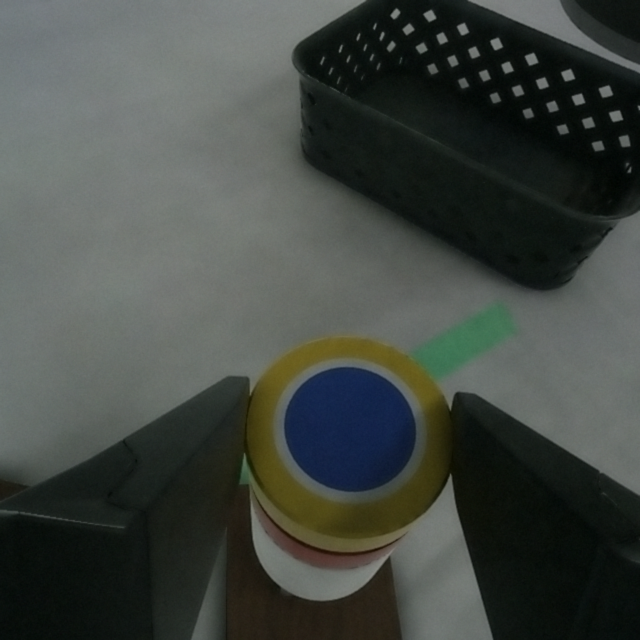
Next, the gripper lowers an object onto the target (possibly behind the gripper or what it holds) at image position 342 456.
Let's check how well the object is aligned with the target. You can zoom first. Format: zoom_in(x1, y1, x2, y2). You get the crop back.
zoom_in(150, 320, 470, 640)
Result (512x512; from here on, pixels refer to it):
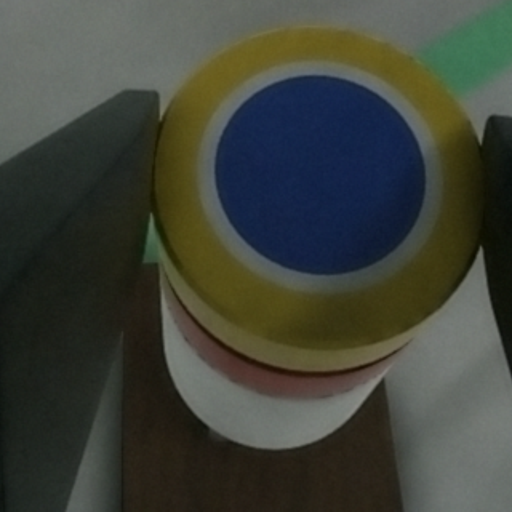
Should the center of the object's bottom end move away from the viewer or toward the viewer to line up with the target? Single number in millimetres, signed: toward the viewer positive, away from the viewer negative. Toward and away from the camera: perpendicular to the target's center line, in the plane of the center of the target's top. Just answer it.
-0.5
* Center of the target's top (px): (307,218)
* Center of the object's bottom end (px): (310,207)
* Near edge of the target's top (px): (261,369)
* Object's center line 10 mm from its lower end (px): (318,178)
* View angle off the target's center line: 22°
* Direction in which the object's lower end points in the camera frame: [-0.06, 0.54, 0.84]
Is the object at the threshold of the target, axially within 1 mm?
No
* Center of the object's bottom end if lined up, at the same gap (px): (312,203)
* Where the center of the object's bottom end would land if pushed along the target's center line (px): (306,221)
